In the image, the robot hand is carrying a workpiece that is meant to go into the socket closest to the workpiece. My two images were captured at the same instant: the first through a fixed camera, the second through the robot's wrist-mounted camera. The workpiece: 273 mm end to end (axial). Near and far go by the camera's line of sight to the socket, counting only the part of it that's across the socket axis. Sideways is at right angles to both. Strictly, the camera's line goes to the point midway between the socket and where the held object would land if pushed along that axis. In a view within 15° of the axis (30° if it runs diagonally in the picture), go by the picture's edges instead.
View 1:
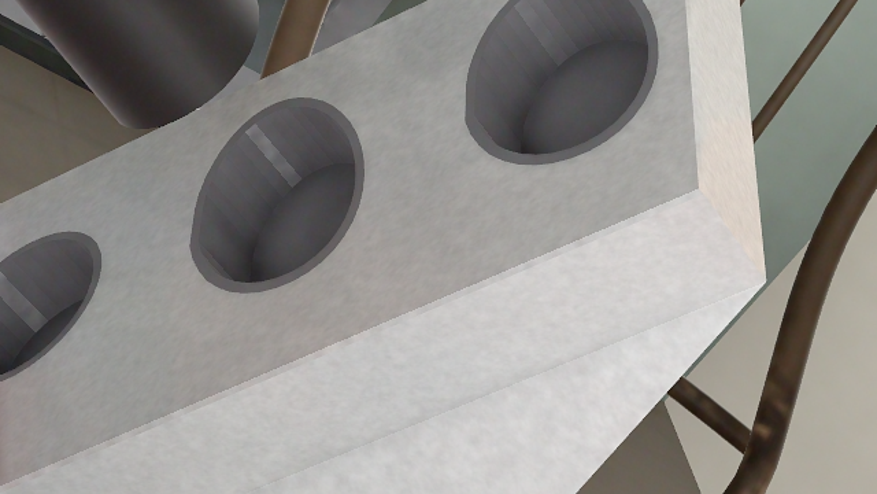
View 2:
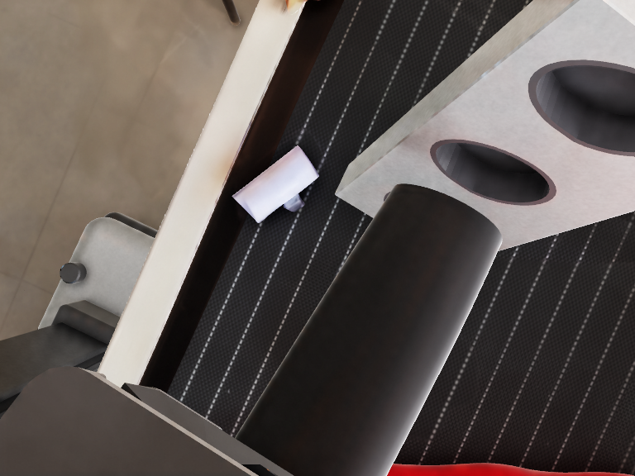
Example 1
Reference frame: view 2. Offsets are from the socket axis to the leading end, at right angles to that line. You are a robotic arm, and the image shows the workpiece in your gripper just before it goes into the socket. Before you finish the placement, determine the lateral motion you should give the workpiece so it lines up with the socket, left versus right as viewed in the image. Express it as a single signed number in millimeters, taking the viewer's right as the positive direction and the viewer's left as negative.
+9.8 mm
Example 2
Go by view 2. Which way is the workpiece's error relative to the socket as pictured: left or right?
Left
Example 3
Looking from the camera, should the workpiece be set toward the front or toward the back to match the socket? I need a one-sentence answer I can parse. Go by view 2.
It should be set toward the back.
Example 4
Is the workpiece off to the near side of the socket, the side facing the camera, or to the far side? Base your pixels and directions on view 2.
near
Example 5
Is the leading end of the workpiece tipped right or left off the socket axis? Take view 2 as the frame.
right
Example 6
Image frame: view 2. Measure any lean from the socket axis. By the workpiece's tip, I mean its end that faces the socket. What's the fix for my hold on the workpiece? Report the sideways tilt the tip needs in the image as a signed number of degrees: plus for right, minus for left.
-7°
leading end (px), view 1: (189, 53)
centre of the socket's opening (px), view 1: (277, 191)
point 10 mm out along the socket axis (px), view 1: (244, 152)
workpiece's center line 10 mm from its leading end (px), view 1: (153, 9)
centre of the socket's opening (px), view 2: (490, 173)
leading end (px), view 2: (446, 214)
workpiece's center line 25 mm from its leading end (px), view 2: (416, 268)
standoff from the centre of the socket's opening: 25.5 mm
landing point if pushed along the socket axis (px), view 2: (467, 161)
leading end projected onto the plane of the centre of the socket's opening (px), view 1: (274, 154)
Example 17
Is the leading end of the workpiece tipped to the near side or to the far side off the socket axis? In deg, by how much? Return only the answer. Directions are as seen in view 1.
7° to the near side
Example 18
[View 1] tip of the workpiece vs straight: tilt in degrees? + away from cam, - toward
-7°
